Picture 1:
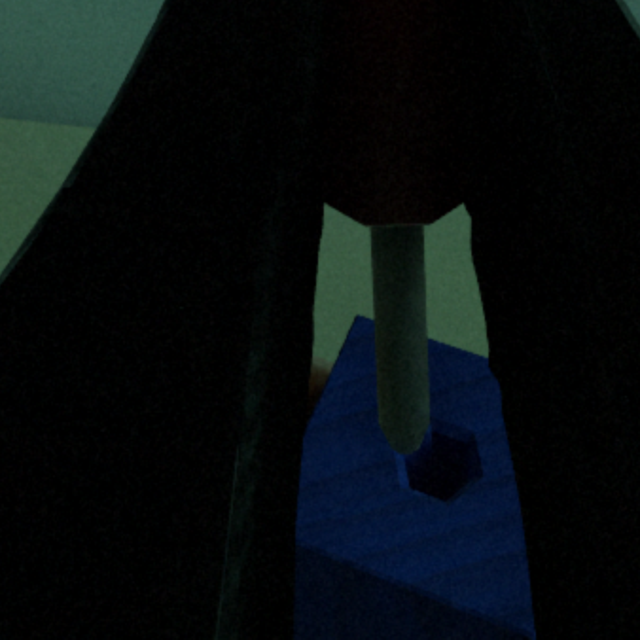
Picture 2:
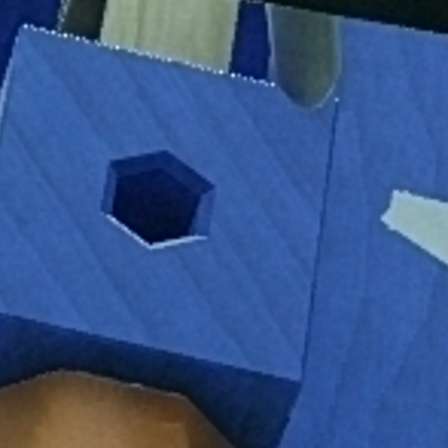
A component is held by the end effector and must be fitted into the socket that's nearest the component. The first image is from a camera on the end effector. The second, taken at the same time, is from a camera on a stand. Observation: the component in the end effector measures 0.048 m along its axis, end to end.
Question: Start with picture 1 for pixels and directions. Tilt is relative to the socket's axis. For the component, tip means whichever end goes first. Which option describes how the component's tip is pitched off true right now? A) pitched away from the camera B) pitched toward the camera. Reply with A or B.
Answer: B
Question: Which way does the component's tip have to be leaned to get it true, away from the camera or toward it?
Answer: Away
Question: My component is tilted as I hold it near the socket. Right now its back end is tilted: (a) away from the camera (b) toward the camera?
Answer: a
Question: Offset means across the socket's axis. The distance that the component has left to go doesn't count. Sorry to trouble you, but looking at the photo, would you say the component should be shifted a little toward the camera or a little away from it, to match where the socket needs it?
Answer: away
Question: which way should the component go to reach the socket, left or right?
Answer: right
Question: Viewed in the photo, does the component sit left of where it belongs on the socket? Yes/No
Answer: Yes
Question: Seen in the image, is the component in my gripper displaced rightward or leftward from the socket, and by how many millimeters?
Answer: Leftward, 3 mm
